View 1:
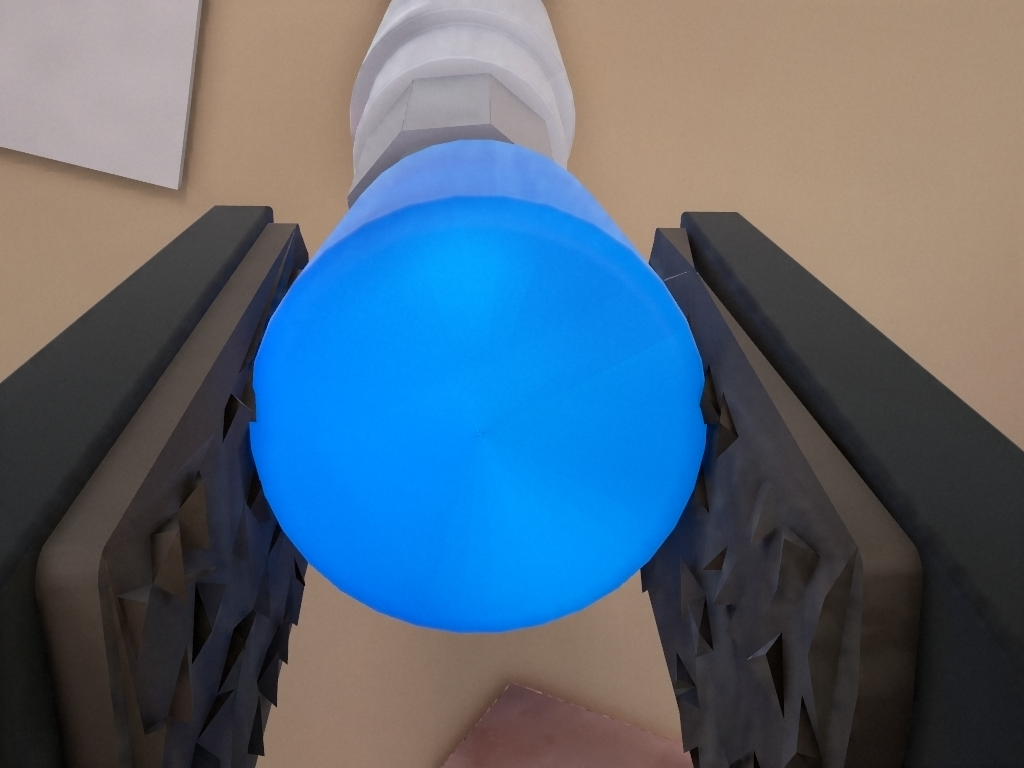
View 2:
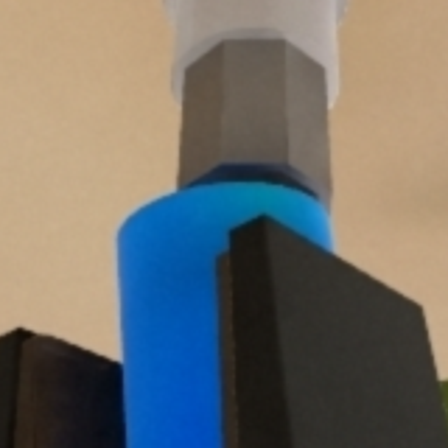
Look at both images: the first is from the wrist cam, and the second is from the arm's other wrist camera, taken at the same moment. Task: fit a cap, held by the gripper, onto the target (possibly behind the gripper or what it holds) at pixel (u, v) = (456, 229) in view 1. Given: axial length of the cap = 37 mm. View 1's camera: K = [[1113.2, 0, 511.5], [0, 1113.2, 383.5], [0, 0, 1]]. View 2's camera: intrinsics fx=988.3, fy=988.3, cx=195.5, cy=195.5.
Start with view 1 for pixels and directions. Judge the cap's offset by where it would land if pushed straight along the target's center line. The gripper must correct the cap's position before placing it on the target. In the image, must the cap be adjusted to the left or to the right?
To the left
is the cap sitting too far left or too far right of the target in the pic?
too far right
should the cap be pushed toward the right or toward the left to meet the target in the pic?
toward the left
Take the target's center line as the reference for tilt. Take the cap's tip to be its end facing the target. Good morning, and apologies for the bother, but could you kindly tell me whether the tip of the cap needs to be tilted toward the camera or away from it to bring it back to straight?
Toward
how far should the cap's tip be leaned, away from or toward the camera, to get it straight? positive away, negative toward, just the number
-11°
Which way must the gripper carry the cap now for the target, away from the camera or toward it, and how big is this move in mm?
Toward the camera, 3.4 mm.
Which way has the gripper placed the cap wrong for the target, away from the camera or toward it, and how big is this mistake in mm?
Away from the camera, 3.4 mm.
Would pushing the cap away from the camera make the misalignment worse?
Yes
